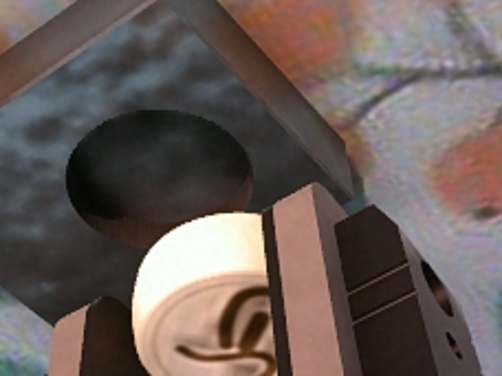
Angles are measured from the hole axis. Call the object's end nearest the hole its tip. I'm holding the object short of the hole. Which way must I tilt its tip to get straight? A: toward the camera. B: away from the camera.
A
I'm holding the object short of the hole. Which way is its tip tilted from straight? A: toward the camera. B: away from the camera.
B
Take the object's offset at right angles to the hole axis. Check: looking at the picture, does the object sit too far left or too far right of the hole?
Too far right
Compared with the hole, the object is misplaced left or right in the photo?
Right
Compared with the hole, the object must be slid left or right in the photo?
Left
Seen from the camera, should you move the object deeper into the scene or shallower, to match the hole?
Deeper
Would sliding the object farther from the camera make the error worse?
No
